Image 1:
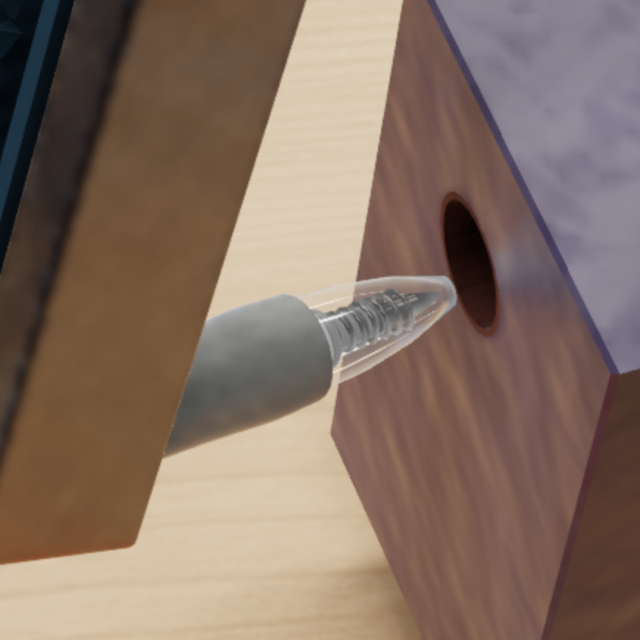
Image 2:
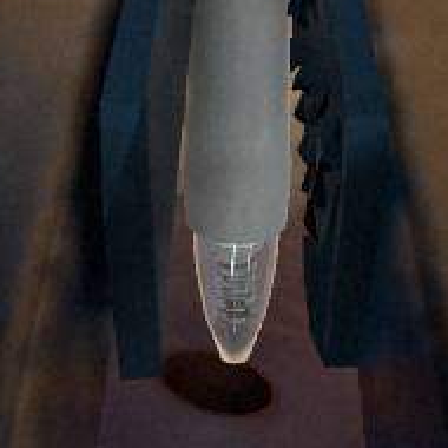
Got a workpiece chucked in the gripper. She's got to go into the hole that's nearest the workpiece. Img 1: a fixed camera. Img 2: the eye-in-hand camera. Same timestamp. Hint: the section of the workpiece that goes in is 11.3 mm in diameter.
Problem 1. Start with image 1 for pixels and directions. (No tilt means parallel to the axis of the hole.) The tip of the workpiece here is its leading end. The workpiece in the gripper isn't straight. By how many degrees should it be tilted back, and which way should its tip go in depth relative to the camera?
15°, tip toward the camera

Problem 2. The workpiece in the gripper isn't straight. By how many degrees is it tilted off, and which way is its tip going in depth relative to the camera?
15°, tip away from the camera

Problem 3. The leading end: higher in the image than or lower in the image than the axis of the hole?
lower

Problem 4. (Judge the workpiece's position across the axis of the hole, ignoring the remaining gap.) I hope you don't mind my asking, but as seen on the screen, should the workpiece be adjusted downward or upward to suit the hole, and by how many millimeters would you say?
Upward, 2 mm

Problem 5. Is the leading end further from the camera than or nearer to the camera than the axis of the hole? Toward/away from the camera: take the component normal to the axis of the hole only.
further

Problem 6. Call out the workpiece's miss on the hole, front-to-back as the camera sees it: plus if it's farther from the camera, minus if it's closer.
+4 mm

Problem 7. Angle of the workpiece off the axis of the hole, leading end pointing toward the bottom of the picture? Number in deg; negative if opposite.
-4
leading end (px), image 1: (446, 291)
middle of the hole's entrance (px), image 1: (469, 264)
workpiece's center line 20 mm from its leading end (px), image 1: (280, 355)
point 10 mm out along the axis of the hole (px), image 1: (374, 290)
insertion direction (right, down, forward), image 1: [0.91, -0.26, 0.32]
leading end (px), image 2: (234, 355)
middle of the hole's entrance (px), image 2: (216, 381)
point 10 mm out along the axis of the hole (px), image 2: (239, 306)
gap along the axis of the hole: 2 mm
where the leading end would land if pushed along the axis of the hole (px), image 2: (230, 368)
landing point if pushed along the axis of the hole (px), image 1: (463, 286)

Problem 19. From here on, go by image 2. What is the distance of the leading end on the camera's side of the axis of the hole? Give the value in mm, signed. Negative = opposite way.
-4

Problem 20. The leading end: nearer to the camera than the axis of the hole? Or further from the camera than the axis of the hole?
further

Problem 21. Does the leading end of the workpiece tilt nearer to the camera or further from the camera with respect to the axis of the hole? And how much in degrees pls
8 deg further

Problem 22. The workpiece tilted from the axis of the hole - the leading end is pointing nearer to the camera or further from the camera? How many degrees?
8 deg further
